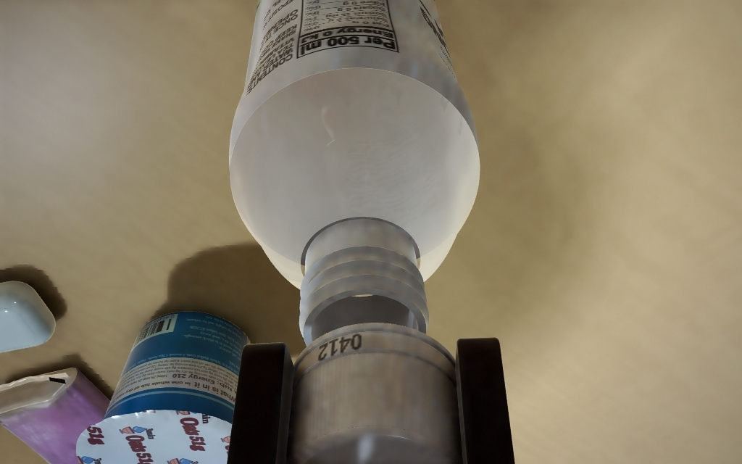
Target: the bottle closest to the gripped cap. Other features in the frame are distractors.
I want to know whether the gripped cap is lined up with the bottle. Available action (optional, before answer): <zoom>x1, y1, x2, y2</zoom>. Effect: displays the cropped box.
<zoom>200, 144, 520, 464</zoom>
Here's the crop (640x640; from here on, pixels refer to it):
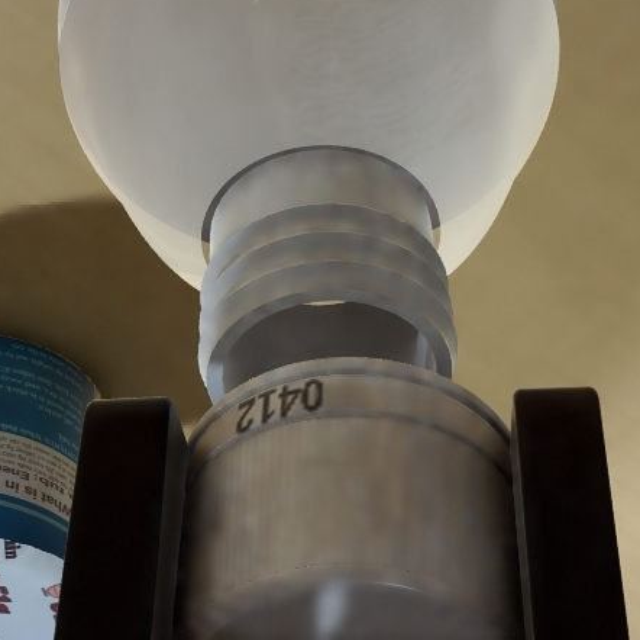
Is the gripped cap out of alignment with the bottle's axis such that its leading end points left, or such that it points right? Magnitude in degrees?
Right, 4°
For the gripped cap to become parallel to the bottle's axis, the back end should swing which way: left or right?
Right
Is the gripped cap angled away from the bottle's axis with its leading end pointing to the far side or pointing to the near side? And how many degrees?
Far side, 5°
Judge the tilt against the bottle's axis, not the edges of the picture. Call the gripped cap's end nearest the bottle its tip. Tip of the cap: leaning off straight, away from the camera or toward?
Away
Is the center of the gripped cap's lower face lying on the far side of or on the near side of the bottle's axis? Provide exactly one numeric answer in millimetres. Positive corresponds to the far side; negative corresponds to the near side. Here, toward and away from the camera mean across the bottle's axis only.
0.1
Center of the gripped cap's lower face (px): (352, 483)
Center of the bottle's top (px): (329, 377)
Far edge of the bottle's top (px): (335, 458)
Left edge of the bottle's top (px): (205, 386)
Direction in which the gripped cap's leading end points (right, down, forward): [0.02, -0.57, 0.82]
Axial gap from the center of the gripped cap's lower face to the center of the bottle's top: 13.3 mm
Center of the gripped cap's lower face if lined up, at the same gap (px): (336, 483)
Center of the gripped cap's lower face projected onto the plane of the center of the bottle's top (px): (344, 377)
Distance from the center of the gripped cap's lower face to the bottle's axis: 1.5 mm
